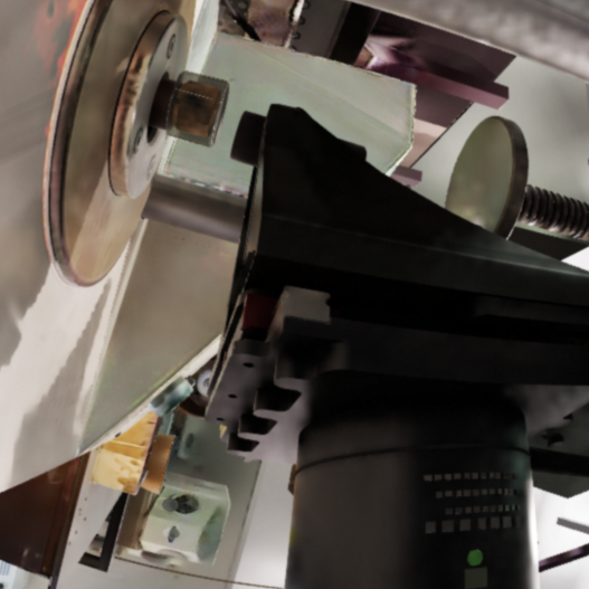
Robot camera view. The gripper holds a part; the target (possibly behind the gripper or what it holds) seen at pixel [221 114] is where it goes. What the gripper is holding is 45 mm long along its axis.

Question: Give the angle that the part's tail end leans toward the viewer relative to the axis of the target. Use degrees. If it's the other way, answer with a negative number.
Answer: 1.5

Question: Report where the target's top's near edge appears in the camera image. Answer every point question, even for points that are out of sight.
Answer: (218, 113)

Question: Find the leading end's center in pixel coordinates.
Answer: (236, 134)

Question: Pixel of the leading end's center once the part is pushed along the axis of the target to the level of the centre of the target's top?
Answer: (216, 129)

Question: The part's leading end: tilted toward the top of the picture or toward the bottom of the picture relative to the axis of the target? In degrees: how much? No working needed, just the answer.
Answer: 1.9° up

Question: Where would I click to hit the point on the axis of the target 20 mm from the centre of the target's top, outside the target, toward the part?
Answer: (275, 129)

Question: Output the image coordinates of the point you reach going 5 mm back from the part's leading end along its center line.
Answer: (250, 138)

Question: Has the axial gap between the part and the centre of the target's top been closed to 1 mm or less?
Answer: no

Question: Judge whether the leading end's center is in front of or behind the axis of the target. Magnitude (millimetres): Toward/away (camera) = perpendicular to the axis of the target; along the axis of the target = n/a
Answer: Can't tell exactly from this view: probably between 14.0 mm in front and 6.0 mm behind. A closer look or another angle would help.

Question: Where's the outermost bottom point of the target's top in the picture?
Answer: (212, 147)

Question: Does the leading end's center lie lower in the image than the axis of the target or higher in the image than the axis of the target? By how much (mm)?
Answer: 5.4 mm lower
